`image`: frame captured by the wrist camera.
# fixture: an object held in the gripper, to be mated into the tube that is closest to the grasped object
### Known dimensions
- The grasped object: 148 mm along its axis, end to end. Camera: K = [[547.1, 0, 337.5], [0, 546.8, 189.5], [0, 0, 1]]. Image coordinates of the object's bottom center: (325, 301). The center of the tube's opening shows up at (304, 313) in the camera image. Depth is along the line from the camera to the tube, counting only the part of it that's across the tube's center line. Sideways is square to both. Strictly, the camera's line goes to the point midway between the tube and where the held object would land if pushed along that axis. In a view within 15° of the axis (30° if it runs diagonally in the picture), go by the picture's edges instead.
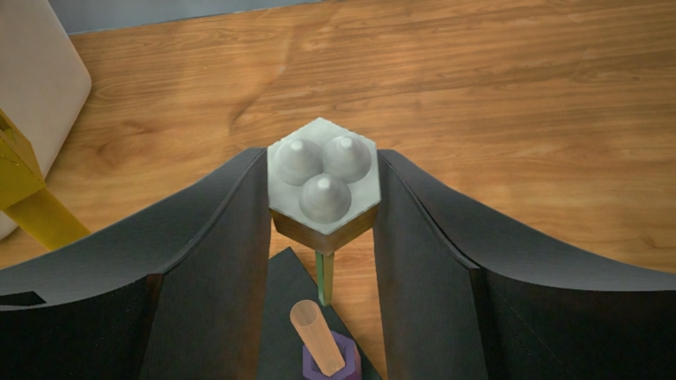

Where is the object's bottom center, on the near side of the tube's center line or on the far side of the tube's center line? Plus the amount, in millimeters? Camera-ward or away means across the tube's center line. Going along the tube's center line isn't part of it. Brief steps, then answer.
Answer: Bottom at (325, 301), tube at (304, 313)
Gap along the axis ≈ 1.1 mm
Pushed straight in, it lands at (326, 302)
Its miss has a component of 0.3 px to the far side
Scale that way ≈ 2.2 px/mm
Offset = 0.3 / 2.2 = 0.1 mm
Answer: 0.1 mm to the far side
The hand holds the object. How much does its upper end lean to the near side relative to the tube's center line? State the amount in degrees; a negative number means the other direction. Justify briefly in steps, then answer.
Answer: If it were straight, the object would be seen about 27° from end-on
It's seen about 9° from end-on
Its upper end leans 27 - 9 = 18° to the near side, so its bottom points to the far side
Answer: +18
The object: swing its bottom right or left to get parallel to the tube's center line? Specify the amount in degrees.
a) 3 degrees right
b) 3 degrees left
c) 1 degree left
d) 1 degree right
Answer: a
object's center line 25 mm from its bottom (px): (325, 291)
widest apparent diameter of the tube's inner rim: 26 px
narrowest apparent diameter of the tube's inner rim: 23 px
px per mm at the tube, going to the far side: 2.2
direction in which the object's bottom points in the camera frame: [-0.02, 0.35, 0.94]
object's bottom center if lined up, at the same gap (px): (304, 312)
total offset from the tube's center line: 9.8 mm
